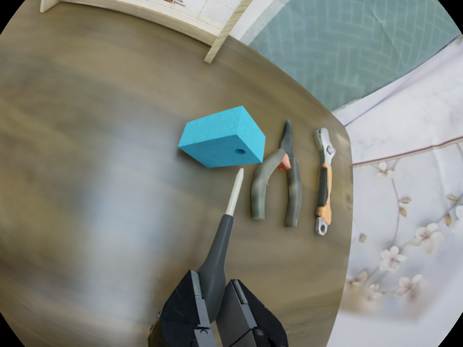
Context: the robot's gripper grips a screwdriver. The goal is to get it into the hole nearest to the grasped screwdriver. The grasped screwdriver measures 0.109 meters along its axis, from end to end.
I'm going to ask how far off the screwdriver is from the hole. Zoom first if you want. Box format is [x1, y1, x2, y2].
[190, 100, 310, 220]
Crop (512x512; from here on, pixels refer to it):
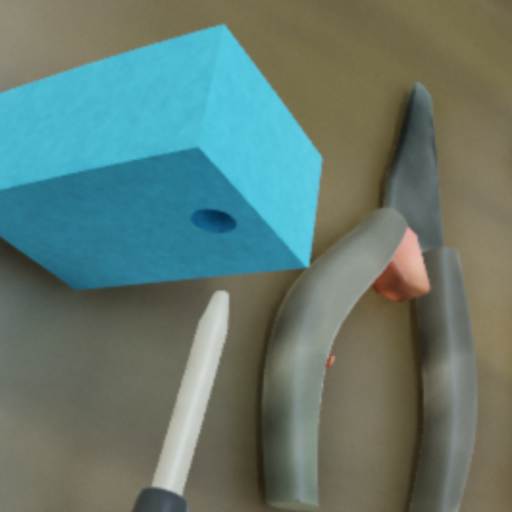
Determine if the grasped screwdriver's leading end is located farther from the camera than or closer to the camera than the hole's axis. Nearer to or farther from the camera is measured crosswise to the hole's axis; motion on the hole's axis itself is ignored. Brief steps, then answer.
Leading end at (222, 293), hole at (213, 221)
Gap along the axis ≈ 21.4 mm
Pushed straight in, it lands at (241, 184)
Its miss has a component of 41.1 px closer to the camera
Scale that way ≈ 2.71 px/mm
Offset = 41.1 / 2.71 = 15.2 mm
=> closer
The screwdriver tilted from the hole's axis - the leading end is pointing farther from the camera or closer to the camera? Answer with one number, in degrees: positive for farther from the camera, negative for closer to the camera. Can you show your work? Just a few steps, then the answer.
Leading end at (222, 293)
30 mm back along its center line: (173, 466)
If it were straight, that would be at (189, 471)
The difference has a component of 0.8 px closer to the camera
At about 1.22 px/mm, that's 0.8 / 1.22 = 0.7 mm
Its back end leans asin(0.7 / 30) = 1° that way, so its leading end points farther from the camera
=> 1
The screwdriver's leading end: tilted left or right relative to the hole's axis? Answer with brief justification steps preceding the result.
Leading end at (222, 293)
30 mm back along its center line: (173, 466)
If it were straight, that would be at (189, 471)
The difference has a component of 16.7 px left
At about 6.57 px/mm, that's 16.7 / 6.57 = 2.5 mm
Its back end leans asin(2.5 / 30) = 5° that way, so its leading end points right
=> right
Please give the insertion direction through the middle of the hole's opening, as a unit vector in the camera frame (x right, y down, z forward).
[0.19, -0.91, 0.37]
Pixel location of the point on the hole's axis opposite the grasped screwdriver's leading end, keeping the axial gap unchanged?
(193, 322)
